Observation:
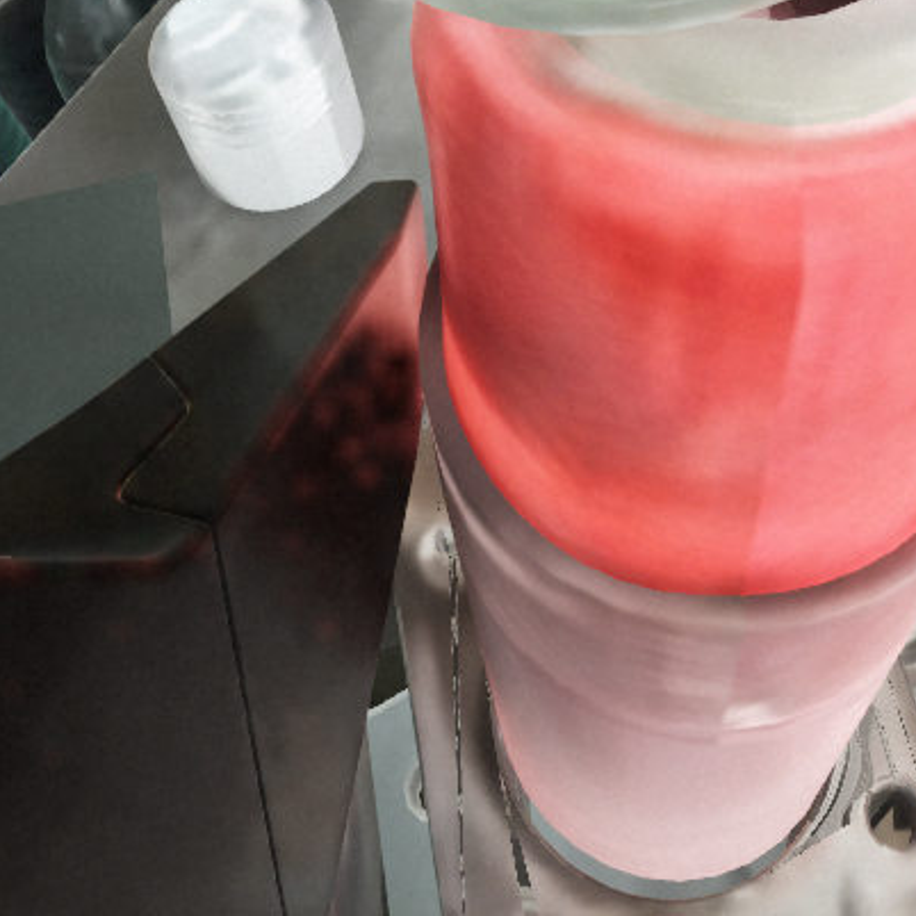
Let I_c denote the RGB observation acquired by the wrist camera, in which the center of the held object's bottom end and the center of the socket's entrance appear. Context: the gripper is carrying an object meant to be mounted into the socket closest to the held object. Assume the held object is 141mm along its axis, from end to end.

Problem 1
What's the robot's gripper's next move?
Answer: It's lined up and straight, so guide it straight in.
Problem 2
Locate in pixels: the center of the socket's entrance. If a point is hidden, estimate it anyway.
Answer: (663, 696)
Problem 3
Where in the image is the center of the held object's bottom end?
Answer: (666, 678)
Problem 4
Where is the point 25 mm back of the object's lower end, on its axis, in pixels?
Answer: (674, 616)
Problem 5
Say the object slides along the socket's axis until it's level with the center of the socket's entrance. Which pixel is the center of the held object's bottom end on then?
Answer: (665, 696)
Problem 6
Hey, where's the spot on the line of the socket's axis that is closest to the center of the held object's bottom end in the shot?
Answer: (664, 678)
